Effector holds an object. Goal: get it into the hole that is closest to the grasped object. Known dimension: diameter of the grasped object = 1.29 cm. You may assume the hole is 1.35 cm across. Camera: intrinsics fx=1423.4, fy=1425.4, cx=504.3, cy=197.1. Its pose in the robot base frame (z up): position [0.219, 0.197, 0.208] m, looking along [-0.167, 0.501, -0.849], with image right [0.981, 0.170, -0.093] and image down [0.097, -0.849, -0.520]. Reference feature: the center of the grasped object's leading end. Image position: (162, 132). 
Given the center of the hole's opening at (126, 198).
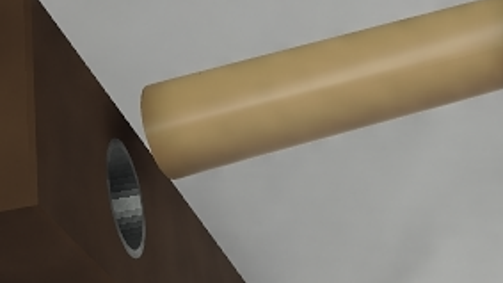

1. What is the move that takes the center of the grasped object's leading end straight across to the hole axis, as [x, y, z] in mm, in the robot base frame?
[2.9, -8.8, -0.1]
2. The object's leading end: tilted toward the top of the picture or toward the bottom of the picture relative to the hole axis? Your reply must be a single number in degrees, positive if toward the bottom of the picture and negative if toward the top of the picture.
5
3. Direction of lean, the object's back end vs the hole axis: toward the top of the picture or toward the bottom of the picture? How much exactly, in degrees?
up, 5°
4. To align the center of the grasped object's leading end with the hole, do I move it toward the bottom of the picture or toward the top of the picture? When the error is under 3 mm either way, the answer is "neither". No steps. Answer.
down
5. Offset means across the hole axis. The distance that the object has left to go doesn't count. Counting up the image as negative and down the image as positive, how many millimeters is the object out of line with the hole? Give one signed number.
-7.6 mm
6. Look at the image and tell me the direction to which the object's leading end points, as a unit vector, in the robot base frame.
[-0.94, -0.31, -0.13]
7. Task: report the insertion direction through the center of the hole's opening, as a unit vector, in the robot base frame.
[-0.95, -0.31, 0.00]
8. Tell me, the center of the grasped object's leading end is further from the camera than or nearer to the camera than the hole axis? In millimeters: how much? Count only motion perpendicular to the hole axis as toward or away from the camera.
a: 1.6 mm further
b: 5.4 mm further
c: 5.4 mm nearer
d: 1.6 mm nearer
b
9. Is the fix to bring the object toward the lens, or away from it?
Toward the lens, 5.4 mm.
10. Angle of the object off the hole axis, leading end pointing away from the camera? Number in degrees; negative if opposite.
6
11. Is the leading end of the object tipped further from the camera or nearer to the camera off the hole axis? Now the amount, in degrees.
further, 6°
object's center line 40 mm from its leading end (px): (453, 54)
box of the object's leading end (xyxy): [140, 84, 182, 179]
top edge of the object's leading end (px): (149, 84)
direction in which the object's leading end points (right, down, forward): [-0.96, 0.24, 0.11]
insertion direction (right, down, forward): [-0.99, 0.17, 0.00]
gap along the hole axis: 4.9 mm
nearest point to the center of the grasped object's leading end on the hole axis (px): (163, 191)
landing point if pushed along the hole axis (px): (125, 138)
